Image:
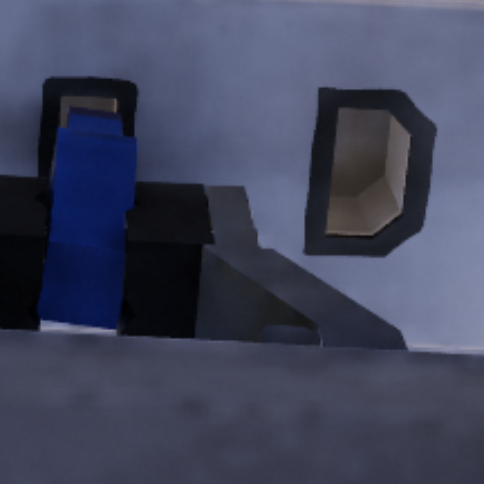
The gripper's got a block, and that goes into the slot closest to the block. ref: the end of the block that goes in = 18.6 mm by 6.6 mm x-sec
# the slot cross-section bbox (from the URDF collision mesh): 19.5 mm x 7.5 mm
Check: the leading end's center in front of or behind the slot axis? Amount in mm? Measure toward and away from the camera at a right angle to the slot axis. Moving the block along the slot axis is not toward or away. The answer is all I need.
in front, 0.7 mm

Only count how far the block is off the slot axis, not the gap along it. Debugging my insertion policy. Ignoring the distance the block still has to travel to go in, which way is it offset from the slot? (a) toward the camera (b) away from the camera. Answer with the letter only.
a

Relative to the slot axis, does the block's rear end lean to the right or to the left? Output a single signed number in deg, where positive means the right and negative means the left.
+0.1

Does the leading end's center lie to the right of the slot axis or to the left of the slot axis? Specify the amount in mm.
left, 0.2 mm

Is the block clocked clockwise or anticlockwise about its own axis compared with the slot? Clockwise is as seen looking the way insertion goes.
clockwise

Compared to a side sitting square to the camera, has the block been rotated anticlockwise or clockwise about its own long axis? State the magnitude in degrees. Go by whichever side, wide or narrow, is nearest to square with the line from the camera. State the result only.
clockwise, 8.7 degrees

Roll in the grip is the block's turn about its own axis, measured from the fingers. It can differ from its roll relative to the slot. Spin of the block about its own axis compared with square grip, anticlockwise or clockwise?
clockwise

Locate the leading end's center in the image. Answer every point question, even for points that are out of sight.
[84, 175]

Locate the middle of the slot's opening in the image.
[85, 165]

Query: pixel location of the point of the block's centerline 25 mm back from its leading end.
[84, 282]

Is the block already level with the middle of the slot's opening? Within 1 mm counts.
no

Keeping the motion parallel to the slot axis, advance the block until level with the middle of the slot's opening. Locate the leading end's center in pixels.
[84, 160]
